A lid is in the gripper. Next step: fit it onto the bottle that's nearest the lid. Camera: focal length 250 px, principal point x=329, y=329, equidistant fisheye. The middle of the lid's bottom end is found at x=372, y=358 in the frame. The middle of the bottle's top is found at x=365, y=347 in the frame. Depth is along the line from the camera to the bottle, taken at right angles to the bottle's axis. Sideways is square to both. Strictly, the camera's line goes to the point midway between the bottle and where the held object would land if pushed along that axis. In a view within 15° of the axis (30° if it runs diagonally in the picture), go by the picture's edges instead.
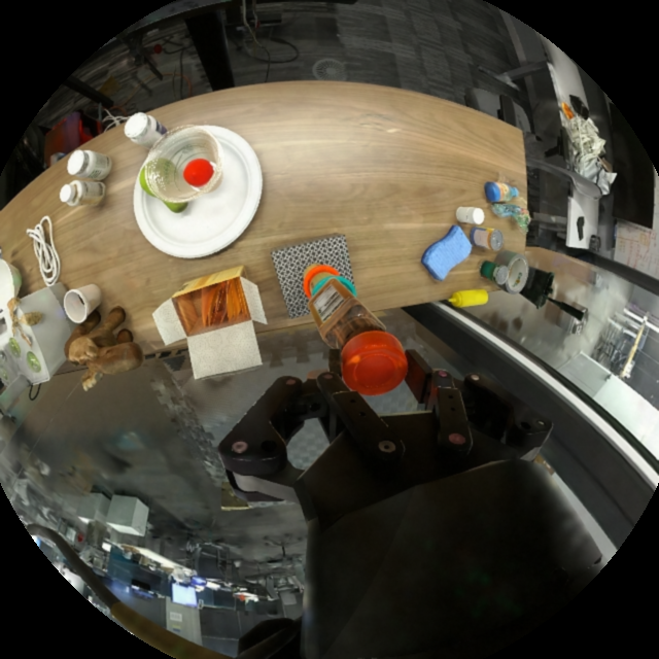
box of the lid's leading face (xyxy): [340, 330, 403, 382]
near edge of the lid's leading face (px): x=356, y=335
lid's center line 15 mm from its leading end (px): x=375, y=372
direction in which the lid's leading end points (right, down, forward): [0.00, -0.51, 0.86]
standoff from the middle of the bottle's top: 14.3 mm
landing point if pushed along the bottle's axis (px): x=365, y=348

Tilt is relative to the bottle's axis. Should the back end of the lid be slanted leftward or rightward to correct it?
It should be slanted rightward.

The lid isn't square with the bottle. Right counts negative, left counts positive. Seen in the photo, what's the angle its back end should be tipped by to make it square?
-13°

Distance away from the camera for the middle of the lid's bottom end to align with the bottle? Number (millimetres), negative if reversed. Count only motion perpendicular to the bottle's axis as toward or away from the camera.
-0.3
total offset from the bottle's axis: 0.5 mm
